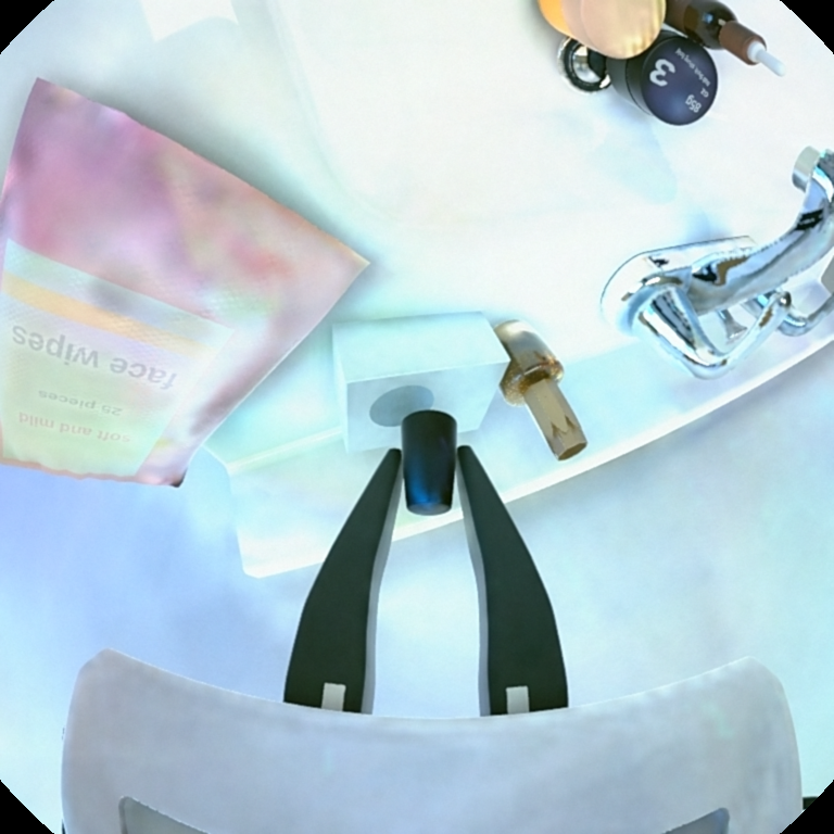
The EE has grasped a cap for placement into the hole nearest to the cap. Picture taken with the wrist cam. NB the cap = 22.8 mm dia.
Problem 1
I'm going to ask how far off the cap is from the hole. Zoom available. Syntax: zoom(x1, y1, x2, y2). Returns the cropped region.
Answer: zoom(350, 350, 540, 540)
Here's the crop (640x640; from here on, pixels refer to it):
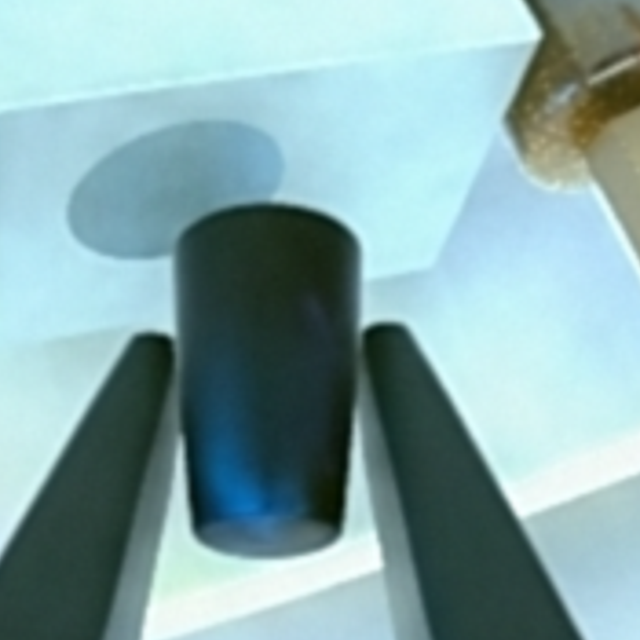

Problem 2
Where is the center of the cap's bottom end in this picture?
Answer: (267, 253)

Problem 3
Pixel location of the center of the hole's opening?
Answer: (177, 194)

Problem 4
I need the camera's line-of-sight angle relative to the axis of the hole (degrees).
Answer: 56°

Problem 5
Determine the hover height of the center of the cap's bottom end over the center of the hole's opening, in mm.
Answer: 10 mm

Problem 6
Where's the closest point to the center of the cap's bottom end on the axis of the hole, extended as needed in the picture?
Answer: (199, 260)

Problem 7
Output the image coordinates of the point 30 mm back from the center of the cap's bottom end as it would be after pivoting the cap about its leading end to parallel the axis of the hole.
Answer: (351, 476)

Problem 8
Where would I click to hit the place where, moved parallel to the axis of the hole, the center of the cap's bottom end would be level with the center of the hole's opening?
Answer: (242, 188)

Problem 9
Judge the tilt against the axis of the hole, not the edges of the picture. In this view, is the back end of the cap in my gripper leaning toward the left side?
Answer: Yes

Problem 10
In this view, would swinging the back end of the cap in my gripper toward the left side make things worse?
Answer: Yes

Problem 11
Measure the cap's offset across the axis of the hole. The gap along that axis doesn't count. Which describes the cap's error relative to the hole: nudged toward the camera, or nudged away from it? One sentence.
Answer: It's nudged away from the camera.

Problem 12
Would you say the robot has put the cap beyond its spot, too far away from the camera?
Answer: Yes
